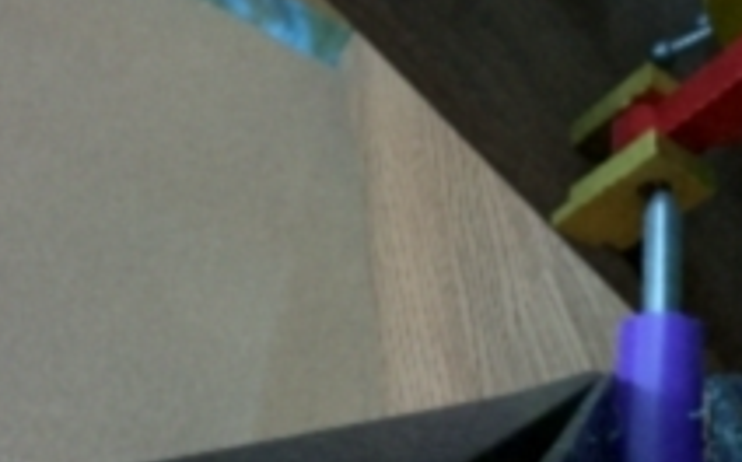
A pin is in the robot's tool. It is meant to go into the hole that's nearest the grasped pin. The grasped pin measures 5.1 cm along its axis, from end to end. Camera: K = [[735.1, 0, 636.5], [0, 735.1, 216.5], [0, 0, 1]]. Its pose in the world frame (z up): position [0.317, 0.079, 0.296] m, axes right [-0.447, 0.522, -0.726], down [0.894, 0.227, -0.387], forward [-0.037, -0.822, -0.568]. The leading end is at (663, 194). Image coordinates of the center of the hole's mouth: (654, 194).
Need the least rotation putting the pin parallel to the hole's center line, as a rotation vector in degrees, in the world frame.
[1, -1, 7]
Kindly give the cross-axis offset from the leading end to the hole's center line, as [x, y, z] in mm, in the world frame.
[1.8, -1.8, -0.6]
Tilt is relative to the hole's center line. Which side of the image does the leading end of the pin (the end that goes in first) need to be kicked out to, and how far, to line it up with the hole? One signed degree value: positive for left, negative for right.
4°
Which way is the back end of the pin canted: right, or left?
It's canted left.
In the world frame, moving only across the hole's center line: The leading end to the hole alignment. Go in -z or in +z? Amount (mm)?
-z, 1 mm
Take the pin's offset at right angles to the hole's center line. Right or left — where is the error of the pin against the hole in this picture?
Right
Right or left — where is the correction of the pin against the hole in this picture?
Left
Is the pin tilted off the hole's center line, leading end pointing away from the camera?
No
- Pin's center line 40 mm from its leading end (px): (659, 423)
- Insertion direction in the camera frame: [-0.04, -0.80, 0.59]
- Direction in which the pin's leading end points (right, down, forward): [0.03, -0.86, 0.51]
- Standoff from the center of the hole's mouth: 2 mm
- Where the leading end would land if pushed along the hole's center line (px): (662, 186)
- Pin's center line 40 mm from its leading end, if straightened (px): (679, 414)
